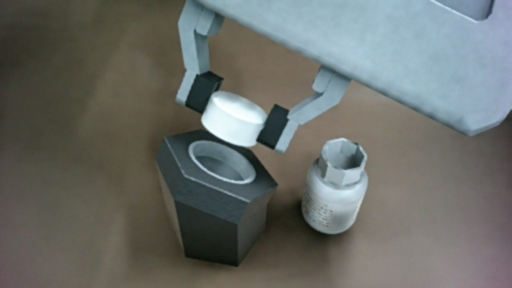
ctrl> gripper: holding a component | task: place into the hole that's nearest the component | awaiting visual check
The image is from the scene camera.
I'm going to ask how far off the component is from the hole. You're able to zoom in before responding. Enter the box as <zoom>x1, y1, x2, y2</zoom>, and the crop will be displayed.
<zoom>160, 80, 310, 230</zoom>
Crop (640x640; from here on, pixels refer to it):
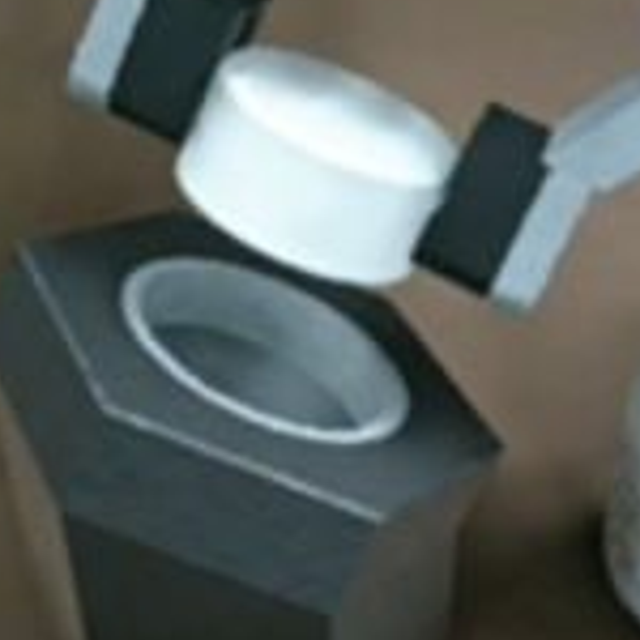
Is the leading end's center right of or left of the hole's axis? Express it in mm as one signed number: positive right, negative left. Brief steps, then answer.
Leading end at [296, 215], hole at [268, 345]
Gap along the axis ≈ 18.5 mm
Pushed straight in, it lands at [233, 344]
Its miss has a component of 31.0 px left
Scale that way ≈ 8.33 px/mm
Offset = 31.0 / 8.33 = 3.7 mm
Answer: -3.7
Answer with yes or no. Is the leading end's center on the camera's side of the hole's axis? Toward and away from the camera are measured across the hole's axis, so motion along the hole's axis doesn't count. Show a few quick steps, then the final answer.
Leading end at [296, 215], hole at [268, 345]
Gap along the axis ≈ 18.5 mm
Pushed straight in, it lands at [233, 344]
Its miss has a component of 14.4 px towards the camera
Scale that way ≈ 3.73 px/mm
Offset = 14.4 / 3.73 = 3.9 mm
Answer: yes
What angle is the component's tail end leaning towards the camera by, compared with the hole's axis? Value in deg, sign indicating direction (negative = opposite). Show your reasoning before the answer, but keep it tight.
If it were straight, the component would be seen about 68° from end-on
It's seen about 69° from end-on
Its tail end leans 69 - 68 = 1° away from the camera, so its leading end points towards the camera
Answer: -1
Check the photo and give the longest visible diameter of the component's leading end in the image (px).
257
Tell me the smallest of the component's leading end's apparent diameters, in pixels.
94
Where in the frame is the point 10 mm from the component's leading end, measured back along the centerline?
[330, 140]
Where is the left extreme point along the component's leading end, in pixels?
[179, 160]
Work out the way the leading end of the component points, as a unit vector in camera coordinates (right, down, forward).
[-0.41, 0.83, 0.37]
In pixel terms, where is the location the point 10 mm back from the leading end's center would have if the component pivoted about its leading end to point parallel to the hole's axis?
[331, 141]
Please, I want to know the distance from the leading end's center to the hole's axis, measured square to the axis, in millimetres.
5.4
